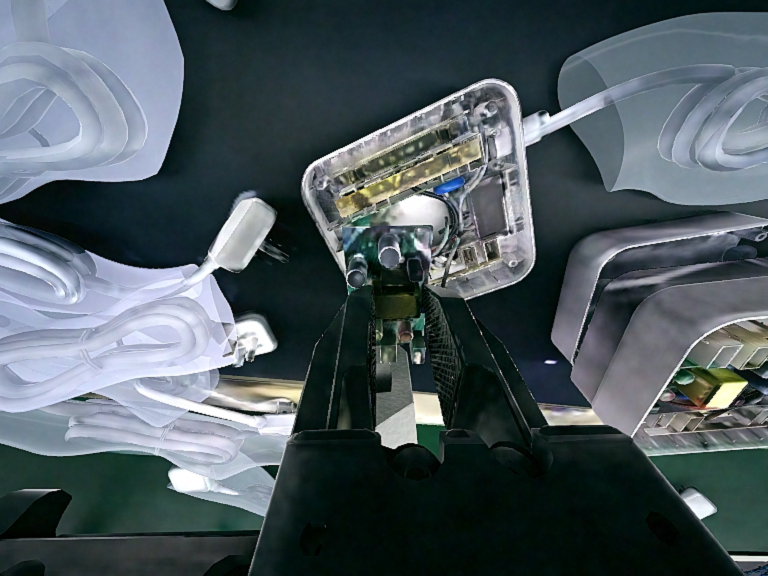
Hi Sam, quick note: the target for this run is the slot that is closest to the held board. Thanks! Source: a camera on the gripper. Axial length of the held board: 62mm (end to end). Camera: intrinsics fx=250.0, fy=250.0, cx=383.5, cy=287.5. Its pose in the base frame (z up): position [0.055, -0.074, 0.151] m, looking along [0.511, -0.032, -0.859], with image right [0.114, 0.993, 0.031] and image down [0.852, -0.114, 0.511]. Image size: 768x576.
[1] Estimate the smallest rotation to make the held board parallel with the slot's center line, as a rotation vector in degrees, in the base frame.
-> [0, -1, 6]
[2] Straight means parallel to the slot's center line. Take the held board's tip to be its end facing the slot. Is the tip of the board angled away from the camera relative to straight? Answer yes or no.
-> yes
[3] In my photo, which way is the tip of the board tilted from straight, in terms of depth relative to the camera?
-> Away from the camera
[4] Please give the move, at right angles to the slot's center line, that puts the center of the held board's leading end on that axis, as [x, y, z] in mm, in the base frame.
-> [0.0, -18.7, -0.3]
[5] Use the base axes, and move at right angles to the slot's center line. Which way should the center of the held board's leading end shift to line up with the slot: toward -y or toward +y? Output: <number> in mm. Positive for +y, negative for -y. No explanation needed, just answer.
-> -19
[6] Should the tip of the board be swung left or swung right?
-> It should be swung right.
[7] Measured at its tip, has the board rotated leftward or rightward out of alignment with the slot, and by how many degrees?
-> Leftward, 6°
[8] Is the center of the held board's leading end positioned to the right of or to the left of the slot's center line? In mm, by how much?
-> Right, 18 mm
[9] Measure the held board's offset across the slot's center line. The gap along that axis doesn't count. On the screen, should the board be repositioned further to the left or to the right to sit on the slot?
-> It should be repositioned further to the left.
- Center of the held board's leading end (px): (388, 354)
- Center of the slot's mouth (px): (356, 379)
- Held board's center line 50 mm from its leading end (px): (388, 261)
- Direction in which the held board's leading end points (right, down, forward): [0.01, 0.85, 0.53]
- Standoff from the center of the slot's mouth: 16 mm
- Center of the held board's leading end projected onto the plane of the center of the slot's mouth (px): (391, 376)
